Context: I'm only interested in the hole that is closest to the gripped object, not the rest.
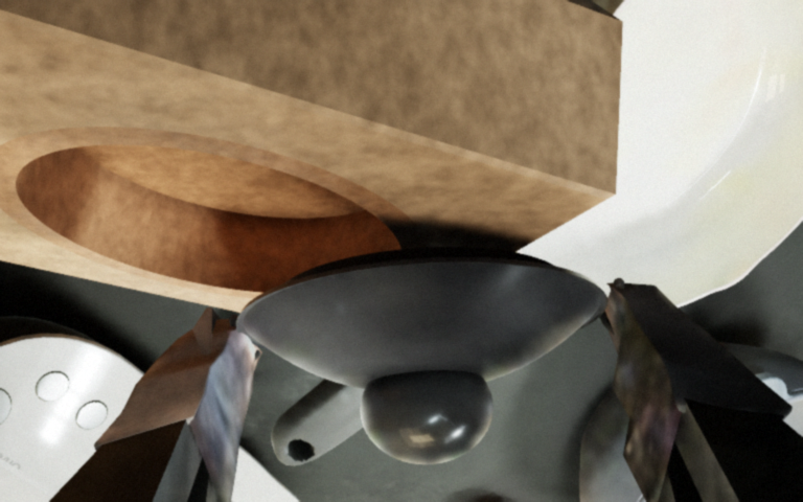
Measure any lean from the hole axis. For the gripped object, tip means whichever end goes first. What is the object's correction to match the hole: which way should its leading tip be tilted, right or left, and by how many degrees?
Right, 10.1 degrees
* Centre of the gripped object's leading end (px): [420, 296]
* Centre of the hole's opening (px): [214, 233]
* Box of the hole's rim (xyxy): [15, 144, 401, 293]
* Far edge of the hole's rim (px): [223, 287]
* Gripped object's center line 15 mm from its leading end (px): [426, 388]
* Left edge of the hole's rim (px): [21, 202]
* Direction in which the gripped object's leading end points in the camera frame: [-0.06, -0.94, 0.34]
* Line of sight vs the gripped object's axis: 73.3°
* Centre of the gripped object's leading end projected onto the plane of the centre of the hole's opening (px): [424, 264]
